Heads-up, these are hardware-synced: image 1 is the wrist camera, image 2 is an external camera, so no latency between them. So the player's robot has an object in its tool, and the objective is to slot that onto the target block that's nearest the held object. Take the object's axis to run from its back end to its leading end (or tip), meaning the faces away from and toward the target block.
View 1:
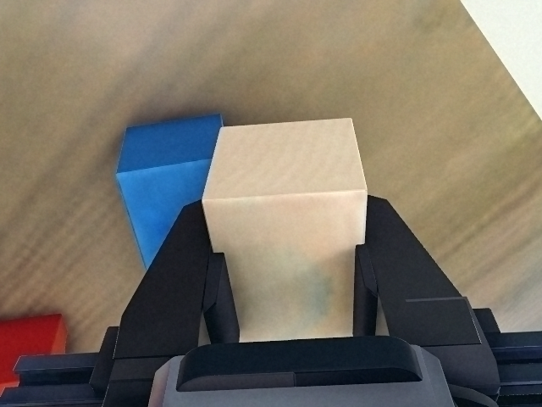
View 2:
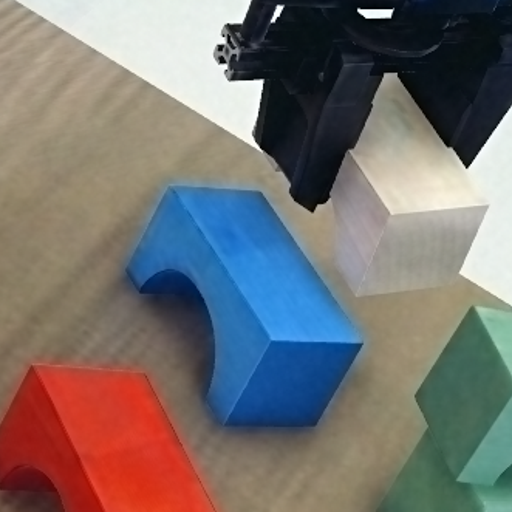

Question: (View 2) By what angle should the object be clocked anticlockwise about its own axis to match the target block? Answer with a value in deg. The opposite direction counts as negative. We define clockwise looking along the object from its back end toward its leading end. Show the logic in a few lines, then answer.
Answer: Across its leading end, its midline runs from (301, 214) to (400, 203)
Matched to the target block, that would run from (301, 214) to (401, 203)
So it's rolled about 0°
Answer: 0
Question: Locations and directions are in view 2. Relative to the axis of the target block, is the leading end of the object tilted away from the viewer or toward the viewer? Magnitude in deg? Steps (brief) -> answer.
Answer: If it were straight, the object would be seen about 62° from end-on
It's seen about 52° from end-on
Its back end leans 62 - 52 = 10° toward the viewer, so its leading end points away from the viewer
Answer: 10 deg away
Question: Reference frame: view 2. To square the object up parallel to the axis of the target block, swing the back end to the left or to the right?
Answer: Right
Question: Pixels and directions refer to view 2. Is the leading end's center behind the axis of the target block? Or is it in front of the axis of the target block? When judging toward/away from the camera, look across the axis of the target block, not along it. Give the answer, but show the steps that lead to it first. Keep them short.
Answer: View 2: leading end at (351, 208), target block at (265, 261)
View 1: leading end at (293, 224), target block at (192, 252)
Let g be the gap along the axis, d the offset away from view 2's camera, and s the offset to the right in view 2
s ≈ 12.4 mm
In view 2 it looks 22.4 mm out along the axis: 0.87 g + 0.5 d - 0.01 s = 22.4
In view 1 it looks -5.8 mm out along the axis: 0.63 g - 0.62 d + 0.46 s = -5.8
Solving: g = 9.6 mm, d = 28.3 mm
Answer: Behind
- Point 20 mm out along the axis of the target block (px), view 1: (195, 301)
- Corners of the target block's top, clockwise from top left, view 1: (113, 173), (229, 155), (254, 313), (163, 329)
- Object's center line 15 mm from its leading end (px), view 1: (294, 264)
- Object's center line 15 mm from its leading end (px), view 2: (369, 165)
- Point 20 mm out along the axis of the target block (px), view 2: (300, 199)
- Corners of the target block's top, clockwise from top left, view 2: (166, 181), (261, 188), (367, 343), (270, 340)
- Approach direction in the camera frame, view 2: [-0.42, 0.75, 0.52]
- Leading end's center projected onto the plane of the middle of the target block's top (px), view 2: (335, 237)
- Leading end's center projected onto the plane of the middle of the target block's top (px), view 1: (286, 204)
